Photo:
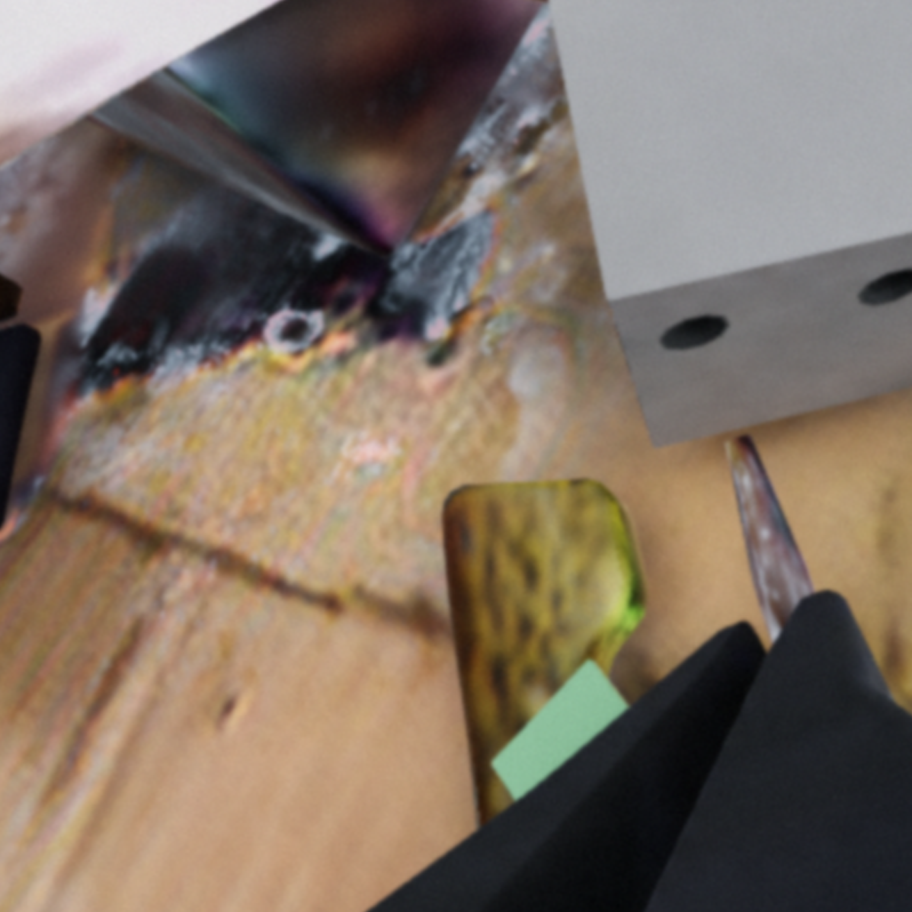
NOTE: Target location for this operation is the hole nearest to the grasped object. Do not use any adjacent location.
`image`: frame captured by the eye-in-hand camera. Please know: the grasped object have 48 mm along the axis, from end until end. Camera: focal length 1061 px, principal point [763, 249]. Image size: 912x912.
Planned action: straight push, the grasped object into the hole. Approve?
No. Tilt the grasped object's back end 3 degrees left and 3 degrees closer to the camera, pivoting on its leading end. Shift the grasped object 1.8 mm left and 2.0 mm farther from the camera. Then push it straight in.
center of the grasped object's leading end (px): [737, 438]
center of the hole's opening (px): [694, 332]
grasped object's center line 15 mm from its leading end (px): [782, 584]
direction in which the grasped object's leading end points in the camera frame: [-0.29, -0.83, 0.47]
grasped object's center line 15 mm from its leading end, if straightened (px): [774, 585]
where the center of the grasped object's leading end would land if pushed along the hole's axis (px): [708, 320]
